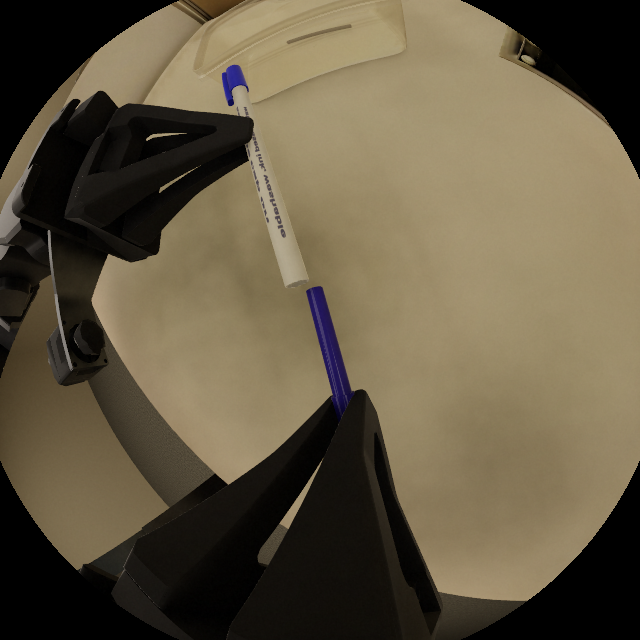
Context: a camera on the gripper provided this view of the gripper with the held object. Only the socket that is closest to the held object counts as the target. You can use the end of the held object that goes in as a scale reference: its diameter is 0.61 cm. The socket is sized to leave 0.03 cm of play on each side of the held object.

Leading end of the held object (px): [314, 289]
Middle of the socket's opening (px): [297, 283]
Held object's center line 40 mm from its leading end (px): [345, 404]
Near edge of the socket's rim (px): [296, 281]
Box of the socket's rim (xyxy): [287, 280, 307, 287]
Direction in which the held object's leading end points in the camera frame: [-0.25, -0.95, 0.19]
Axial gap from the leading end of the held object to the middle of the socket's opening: 2.8 mm
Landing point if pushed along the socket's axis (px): [311, 282]
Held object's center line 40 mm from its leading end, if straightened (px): [349, 398]
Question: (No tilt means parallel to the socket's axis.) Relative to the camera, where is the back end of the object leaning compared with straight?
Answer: Toward the camera
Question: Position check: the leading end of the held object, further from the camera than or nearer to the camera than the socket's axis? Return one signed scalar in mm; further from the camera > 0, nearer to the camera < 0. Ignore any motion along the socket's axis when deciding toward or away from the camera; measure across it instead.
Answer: 4.8
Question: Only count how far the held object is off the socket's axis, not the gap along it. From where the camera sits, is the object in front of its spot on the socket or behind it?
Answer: behind
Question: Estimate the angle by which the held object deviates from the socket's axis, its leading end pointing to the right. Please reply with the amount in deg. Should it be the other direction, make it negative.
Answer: 3
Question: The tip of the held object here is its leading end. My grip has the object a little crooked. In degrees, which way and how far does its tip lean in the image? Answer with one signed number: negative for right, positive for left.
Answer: -3°
